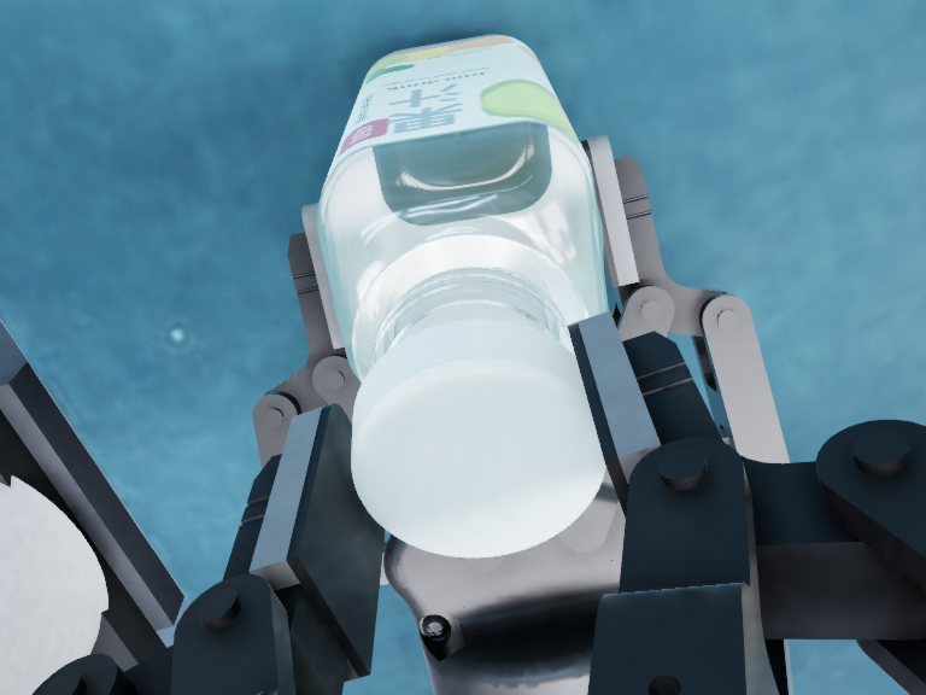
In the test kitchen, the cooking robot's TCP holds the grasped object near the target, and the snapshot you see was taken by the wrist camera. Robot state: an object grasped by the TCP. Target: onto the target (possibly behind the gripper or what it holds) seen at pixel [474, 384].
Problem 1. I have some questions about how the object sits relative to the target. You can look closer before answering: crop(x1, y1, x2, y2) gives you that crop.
crop(320, 180, 720, 580)
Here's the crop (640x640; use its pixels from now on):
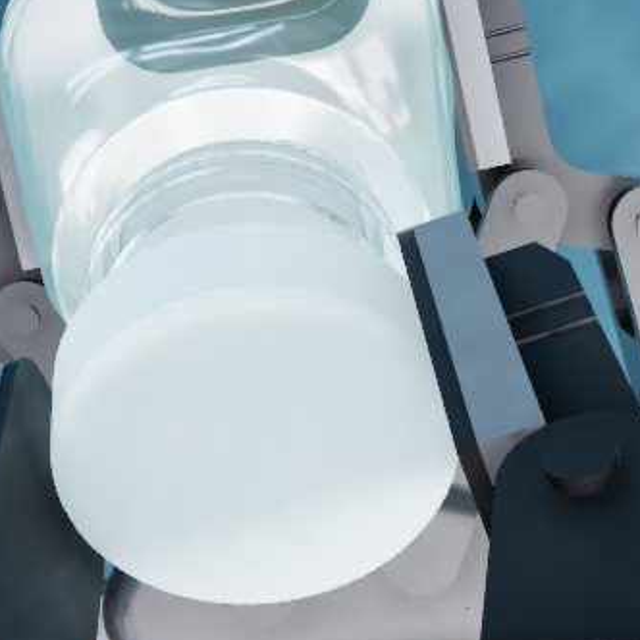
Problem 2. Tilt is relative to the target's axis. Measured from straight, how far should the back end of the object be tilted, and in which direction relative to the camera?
6°, toward the camera
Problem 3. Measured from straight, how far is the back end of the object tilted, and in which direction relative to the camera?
6°, away from the camera
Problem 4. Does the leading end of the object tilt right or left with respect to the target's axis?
Left
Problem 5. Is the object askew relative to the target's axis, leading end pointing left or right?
Left
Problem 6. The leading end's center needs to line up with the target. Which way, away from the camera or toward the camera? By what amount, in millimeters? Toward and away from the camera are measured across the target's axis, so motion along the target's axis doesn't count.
0 mm
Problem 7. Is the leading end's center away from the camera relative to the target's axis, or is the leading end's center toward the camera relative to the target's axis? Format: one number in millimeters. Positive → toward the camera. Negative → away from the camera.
0
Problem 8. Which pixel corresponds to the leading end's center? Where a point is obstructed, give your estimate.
[249, 387]
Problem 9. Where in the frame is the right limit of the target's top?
[399, 320]
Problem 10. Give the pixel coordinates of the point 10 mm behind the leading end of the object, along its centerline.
[256, 453]
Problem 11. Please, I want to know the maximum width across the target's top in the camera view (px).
302 px
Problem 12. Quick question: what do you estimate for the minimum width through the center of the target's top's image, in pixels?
258 px
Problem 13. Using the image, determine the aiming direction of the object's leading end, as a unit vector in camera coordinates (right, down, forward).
[-0.05, -0.55, 0.83]
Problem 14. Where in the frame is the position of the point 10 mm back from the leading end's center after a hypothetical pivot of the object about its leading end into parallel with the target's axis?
[252, 444]
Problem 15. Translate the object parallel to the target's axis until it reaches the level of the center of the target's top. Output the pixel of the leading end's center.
[246, 329]
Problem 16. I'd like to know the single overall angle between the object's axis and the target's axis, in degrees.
6 deg
